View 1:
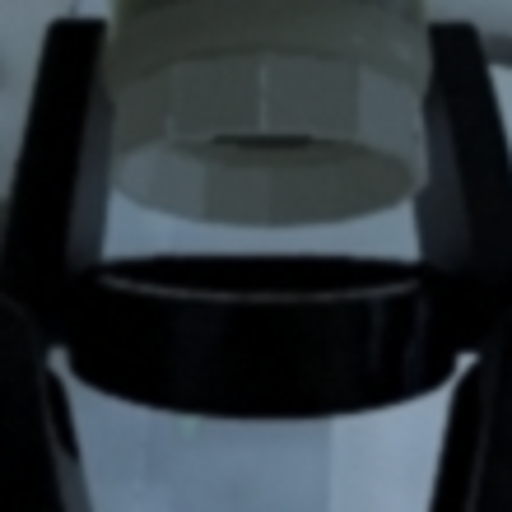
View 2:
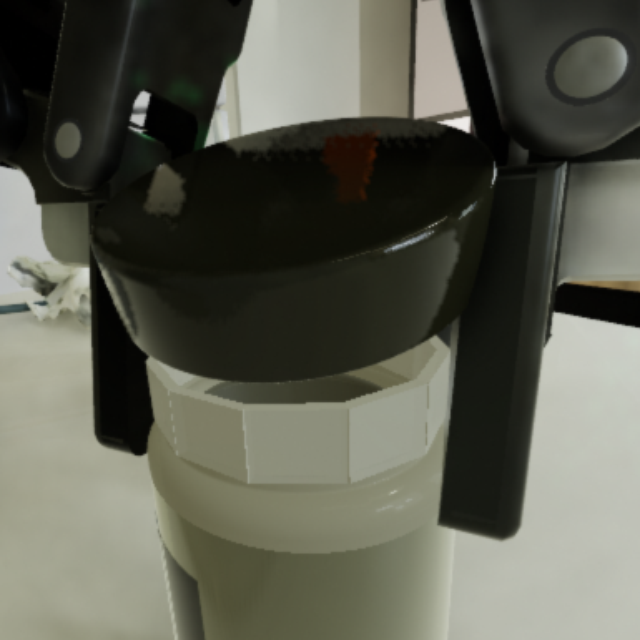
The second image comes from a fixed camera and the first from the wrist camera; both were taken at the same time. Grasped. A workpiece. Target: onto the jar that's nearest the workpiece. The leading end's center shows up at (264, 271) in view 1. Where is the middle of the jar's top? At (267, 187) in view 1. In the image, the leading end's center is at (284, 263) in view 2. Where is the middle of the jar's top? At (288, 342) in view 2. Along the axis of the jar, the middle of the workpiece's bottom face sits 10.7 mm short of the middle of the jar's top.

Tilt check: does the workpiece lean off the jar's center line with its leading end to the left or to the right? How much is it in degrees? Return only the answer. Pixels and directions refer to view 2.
4.9° right
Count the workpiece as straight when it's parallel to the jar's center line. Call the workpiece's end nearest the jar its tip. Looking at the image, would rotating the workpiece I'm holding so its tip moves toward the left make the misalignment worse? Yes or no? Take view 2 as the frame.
No
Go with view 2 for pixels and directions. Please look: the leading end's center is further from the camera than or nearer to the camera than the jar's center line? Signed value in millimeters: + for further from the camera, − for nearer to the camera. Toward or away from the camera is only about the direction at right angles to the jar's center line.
+0.6
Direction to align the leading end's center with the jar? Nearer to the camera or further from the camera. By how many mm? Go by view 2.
0.6 mm nearer
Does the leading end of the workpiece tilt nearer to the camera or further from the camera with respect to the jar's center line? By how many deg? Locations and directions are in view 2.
18.6° further
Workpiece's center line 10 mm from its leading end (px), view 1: (262, 354)
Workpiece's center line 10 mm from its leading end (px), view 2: (273, 190)
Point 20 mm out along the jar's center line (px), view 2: (280, 190)
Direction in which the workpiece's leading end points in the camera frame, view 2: [0.23, 0.80, 0.56]
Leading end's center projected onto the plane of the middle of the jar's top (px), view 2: (288, 340)
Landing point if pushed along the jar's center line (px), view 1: (266, 185)
